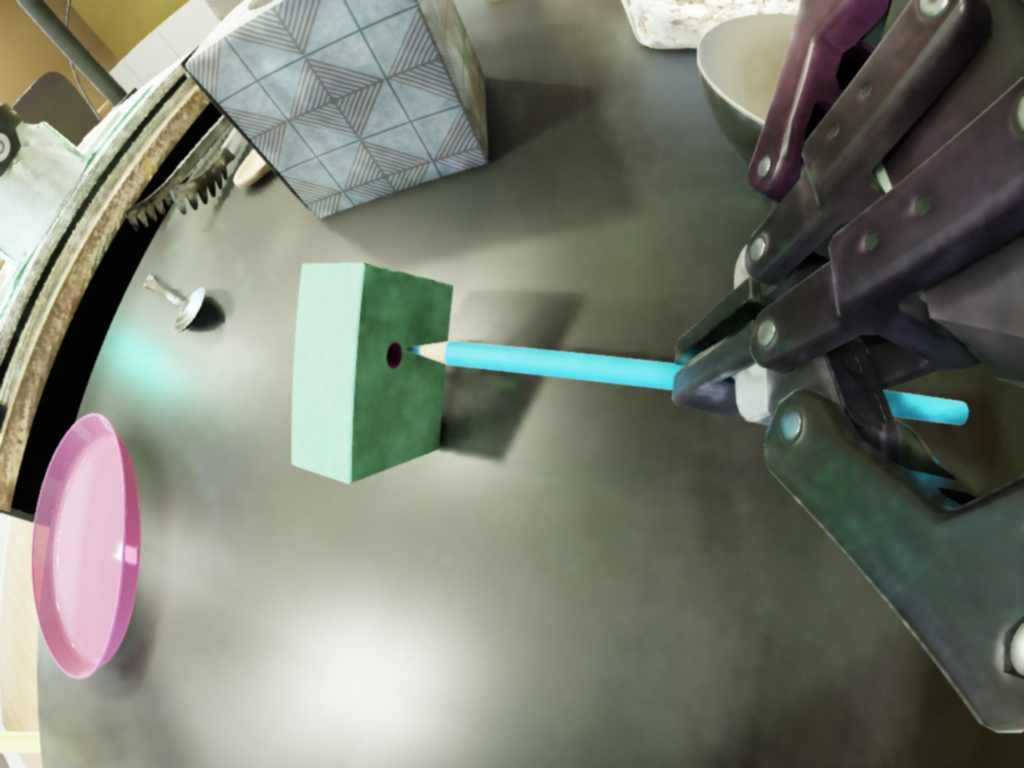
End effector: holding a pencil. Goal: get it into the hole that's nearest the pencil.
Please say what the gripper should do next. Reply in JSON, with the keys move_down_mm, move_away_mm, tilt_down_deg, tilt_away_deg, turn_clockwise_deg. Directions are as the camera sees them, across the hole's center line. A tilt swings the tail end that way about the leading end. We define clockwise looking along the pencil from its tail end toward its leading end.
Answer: {"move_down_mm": 2.4, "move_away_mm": -0.5, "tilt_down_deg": 1, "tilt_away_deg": -4, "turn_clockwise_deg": 0}

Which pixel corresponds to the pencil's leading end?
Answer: [407, 349]

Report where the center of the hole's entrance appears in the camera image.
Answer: [394, 355]

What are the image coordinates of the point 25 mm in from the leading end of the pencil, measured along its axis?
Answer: [483, 356]

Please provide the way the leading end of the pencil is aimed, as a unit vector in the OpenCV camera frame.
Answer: [-0.96, -0.11, 0.27]

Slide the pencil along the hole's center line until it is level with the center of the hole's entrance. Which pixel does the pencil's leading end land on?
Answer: [396, 347]

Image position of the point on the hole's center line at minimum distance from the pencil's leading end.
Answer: [405, 356]

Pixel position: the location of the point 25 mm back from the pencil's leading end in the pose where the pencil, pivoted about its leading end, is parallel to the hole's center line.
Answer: [480, 357]
